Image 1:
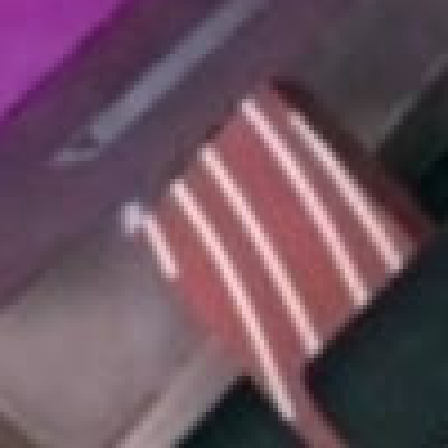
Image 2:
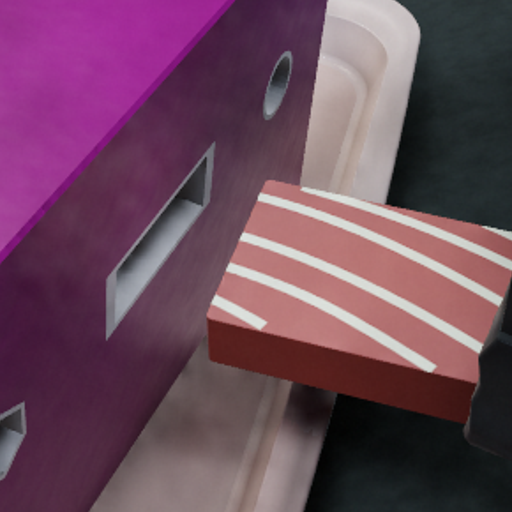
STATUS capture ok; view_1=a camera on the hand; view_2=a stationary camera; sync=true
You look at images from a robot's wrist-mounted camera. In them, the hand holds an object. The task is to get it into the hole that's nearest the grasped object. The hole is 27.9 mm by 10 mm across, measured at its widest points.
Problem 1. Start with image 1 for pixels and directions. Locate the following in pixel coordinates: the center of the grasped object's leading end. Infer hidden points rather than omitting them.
(213, 154)

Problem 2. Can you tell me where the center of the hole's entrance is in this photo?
(158, 81)

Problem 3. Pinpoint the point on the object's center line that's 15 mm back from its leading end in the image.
(291, 245)

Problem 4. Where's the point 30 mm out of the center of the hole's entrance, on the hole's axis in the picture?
(305, 274)

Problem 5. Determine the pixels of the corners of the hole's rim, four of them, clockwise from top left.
(63, 152), (222, 7), (253, 10), (100, 148)

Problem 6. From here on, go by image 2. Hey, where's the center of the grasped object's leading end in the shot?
(236, 266)

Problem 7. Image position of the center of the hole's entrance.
(162, 236)

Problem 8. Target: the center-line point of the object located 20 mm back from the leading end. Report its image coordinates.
(375, 299)

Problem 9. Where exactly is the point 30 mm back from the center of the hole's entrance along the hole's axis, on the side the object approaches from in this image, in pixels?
(361, 310)

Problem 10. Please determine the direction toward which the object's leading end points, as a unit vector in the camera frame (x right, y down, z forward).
[-0.96, -0.23, 0.16]

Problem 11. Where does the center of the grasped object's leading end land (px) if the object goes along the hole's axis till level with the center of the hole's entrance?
(162, 239)

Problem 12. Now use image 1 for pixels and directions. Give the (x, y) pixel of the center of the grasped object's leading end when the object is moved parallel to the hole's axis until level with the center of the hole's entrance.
(159, 82)

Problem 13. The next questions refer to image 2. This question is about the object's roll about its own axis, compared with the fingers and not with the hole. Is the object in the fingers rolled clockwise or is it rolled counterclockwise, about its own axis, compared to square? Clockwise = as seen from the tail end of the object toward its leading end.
Counterclockwise

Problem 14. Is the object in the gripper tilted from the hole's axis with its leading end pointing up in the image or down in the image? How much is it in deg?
7 degrees down

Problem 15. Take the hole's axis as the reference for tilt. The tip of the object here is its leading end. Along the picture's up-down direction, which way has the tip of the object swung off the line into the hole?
Downward

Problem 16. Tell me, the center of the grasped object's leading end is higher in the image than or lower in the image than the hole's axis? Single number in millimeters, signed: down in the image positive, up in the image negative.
0.4

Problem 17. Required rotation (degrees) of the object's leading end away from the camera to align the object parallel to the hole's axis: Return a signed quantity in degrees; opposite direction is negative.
1

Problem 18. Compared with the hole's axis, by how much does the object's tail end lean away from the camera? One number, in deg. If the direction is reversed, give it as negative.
1

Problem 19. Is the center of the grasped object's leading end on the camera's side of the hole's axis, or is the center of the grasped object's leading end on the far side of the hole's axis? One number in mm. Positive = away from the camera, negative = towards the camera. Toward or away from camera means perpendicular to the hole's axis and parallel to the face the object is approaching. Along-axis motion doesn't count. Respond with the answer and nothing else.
0.2

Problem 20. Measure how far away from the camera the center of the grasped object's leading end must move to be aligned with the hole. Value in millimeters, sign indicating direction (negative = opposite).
-0.2

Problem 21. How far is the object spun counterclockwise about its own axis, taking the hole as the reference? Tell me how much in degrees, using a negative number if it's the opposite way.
6
